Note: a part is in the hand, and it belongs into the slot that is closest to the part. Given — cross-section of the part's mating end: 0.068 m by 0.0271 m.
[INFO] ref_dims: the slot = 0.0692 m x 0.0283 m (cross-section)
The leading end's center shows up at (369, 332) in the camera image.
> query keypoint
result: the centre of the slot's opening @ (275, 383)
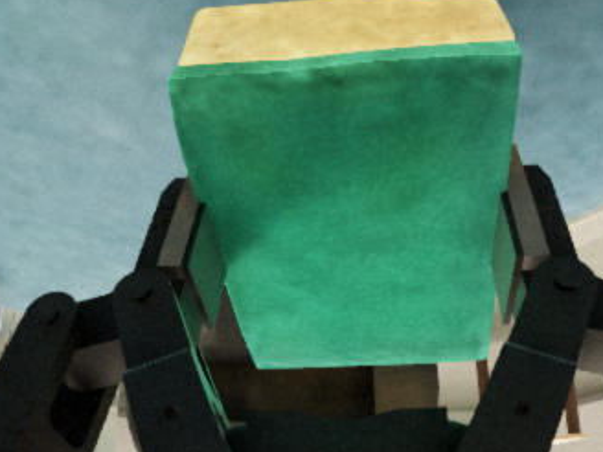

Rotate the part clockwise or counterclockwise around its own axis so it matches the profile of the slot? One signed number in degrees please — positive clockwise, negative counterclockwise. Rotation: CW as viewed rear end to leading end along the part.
-0.9

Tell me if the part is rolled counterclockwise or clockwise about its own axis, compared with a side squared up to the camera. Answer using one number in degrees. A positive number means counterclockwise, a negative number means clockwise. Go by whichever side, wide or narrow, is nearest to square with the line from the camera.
-4.4

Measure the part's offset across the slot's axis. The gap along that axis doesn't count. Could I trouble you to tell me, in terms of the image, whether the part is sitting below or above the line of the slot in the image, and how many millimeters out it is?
Above, 9.9 mm

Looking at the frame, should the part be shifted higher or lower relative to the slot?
Lower

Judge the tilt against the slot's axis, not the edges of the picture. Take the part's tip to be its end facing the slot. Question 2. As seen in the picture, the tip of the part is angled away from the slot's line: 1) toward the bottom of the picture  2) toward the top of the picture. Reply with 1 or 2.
1

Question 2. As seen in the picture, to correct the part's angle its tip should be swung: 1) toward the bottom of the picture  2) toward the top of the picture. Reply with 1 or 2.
2

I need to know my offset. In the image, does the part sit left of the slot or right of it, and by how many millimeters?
Right of it, 33.9 mm

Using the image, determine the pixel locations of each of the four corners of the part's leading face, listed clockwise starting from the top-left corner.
(264, 301), (475, 292), (486, 362), (255, 371)

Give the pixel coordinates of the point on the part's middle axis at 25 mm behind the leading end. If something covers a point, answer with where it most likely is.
(364, 280)

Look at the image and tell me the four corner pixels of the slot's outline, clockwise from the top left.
(183, 344), (372, 341), (375, 420), (179, 420)

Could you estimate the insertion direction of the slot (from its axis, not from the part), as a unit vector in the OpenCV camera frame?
[0.04, 0.52, 0.85]

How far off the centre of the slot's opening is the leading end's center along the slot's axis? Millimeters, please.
Unclear when looking along the axis: probably 26 to 49 mm. A look from the side would help.

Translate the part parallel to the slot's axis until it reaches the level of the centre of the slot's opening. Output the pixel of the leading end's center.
(371, 356)

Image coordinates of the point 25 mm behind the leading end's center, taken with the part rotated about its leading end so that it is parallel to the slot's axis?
(366, 307)
